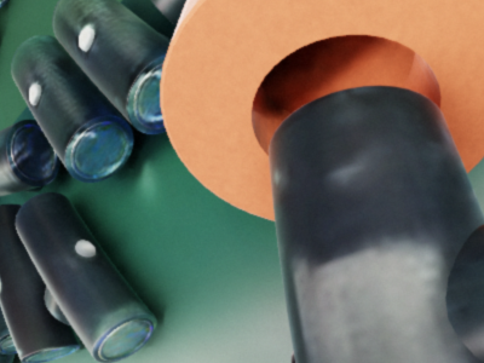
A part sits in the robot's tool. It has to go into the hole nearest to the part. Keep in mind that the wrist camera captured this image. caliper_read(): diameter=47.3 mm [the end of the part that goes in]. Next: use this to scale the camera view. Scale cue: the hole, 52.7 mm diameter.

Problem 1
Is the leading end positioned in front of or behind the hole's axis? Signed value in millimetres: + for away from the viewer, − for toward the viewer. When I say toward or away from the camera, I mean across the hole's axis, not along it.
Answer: 3
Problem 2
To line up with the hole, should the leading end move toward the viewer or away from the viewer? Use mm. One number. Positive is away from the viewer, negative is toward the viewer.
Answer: -3
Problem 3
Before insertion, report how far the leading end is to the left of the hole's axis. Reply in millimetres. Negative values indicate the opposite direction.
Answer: -1
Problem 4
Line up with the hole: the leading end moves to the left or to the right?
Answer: Left
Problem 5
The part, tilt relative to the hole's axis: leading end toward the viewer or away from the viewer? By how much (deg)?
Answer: Toward, 11°
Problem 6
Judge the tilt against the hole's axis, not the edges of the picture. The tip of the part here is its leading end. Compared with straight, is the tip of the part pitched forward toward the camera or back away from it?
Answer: The tip is pitched forward toward the camera.
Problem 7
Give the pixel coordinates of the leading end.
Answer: [357, 142]
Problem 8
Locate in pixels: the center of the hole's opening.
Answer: [348, 117]
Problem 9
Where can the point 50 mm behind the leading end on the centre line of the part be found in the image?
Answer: [405, 325]
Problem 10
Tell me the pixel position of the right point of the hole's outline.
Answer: [441, 96]
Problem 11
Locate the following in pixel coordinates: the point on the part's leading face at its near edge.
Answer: [345, 84]
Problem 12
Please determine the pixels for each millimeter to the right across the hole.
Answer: 3.6
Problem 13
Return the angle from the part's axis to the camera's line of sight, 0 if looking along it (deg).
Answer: 55°
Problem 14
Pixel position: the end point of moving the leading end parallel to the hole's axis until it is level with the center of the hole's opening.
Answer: [353, 123]
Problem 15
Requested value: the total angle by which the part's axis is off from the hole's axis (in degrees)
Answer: 11°
